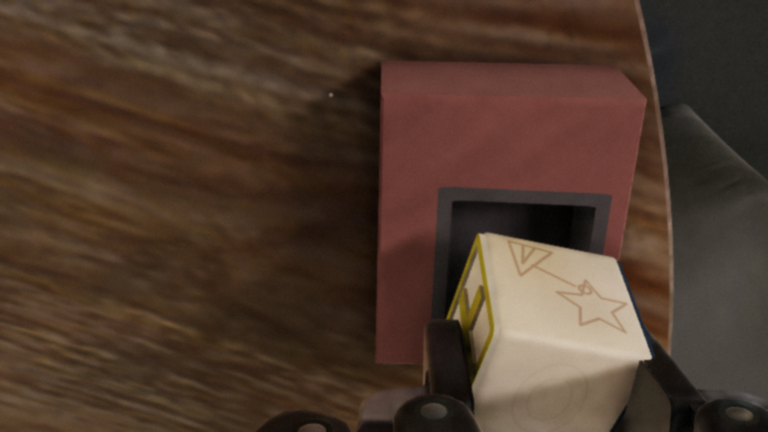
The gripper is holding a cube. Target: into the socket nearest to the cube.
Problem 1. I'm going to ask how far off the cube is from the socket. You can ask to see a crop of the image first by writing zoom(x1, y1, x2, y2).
zoom(340, 92, 680, 432)
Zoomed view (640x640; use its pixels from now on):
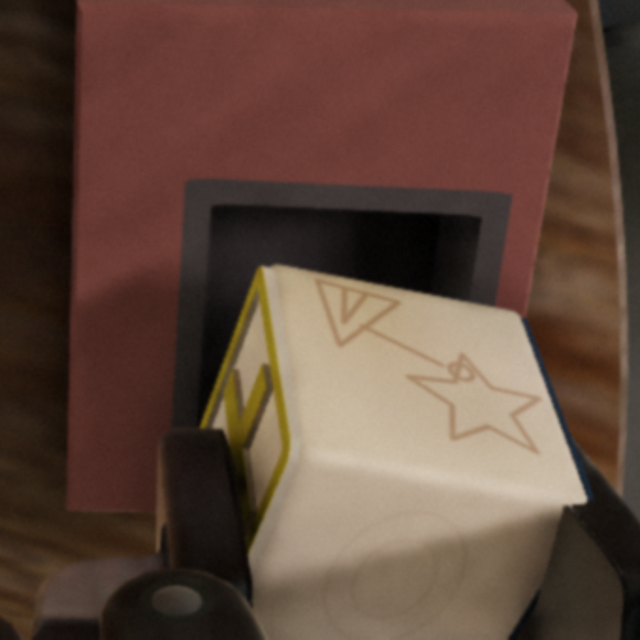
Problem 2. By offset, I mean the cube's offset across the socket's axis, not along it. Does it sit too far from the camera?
Yes.
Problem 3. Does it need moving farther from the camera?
No.
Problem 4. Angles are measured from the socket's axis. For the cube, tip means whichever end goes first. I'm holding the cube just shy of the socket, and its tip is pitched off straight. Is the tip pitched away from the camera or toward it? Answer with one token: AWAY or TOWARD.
TOWARD
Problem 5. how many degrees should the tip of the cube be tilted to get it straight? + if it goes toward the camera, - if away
-10°
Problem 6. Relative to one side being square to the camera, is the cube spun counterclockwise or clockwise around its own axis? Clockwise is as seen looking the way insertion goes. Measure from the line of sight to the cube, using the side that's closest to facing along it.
Clockwise
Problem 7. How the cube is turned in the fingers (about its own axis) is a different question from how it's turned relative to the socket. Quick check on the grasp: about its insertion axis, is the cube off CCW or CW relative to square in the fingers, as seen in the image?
CW
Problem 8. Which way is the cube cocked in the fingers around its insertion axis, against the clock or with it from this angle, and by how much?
With the clock, 12°
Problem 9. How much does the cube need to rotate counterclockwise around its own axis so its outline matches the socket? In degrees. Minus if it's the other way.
11
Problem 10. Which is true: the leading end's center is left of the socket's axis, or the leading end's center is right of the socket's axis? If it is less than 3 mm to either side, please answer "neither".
neither
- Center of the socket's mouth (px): (334, 325)
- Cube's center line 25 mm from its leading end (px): (383, 546)
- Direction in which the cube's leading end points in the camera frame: [0.01, -0.61, 0.79]
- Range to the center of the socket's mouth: 18.7 cm
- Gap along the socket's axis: 9.9 mm
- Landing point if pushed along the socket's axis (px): (339, 336)
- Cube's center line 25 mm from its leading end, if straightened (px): (390, 510)
